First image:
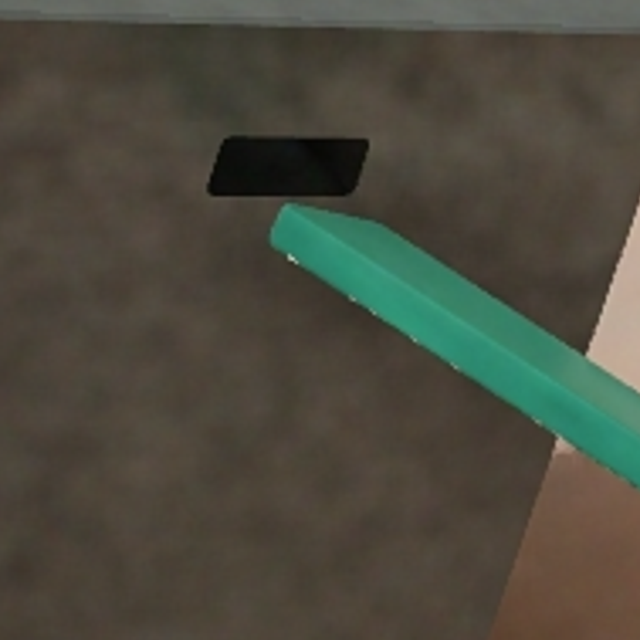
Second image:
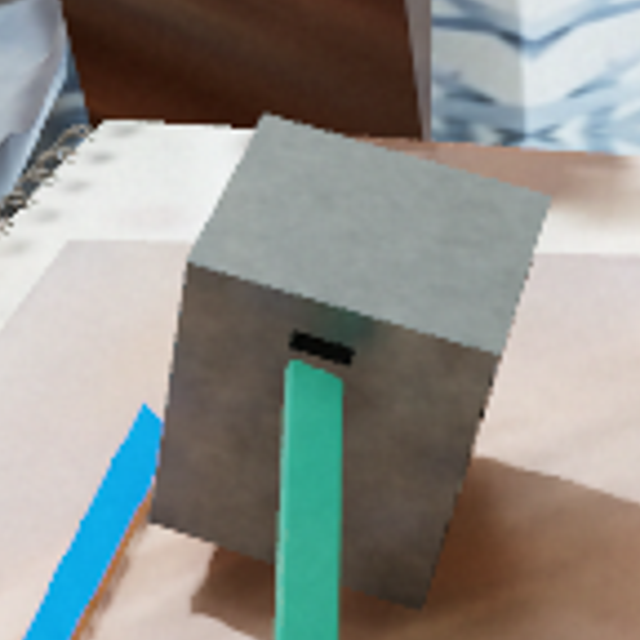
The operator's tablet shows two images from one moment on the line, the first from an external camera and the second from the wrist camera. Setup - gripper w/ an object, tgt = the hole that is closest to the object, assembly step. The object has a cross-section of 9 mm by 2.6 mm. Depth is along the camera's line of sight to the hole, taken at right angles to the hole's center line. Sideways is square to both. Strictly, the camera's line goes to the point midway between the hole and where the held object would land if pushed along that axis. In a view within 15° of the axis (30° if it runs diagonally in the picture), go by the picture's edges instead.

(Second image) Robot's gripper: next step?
Tilt the object's rear end 14° to the left and 4° further from the camera, pivoting on its leading end. Twist it 15° anticlockwise, as seen from its rear end. Move the object 2 mm nearer to the camera. Then slide it straight in.
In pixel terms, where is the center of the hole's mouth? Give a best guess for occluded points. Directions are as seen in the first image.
[289, 166]
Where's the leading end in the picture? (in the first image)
[315, 227]
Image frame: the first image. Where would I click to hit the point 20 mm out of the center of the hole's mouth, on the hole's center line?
[465, 346]
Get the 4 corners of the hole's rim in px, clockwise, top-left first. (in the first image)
[222, 136], [372, 137], [353, 196], [204, 196]
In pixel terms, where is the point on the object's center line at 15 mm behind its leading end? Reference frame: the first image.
[500, 348]
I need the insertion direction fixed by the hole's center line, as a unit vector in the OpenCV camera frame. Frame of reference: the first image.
[-0.53, -0.48, 0.70]
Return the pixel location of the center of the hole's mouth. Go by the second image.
[321, 348]
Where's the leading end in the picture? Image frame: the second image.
[314, 372]
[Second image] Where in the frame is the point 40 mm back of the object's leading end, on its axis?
[308, 556]
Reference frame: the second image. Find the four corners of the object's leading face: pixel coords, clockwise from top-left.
[291, 357], [344, 376], [337, 387], [284, 369]
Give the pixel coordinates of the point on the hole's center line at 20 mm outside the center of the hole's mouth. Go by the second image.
[286, 430]
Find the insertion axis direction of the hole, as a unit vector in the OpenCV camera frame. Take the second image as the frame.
[0.32, -0.64, 0.70]
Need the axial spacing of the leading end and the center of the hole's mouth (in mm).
4 mm
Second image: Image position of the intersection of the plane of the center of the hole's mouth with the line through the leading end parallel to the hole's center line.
[320, 357]
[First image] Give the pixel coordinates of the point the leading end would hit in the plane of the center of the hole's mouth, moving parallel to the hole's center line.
[283, 194]
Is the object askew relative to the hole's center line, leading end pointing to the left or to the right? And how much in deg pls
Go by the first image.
left, 10°
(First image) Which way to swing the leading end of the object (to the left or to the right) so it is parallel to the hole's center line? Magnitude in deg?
right, 10°
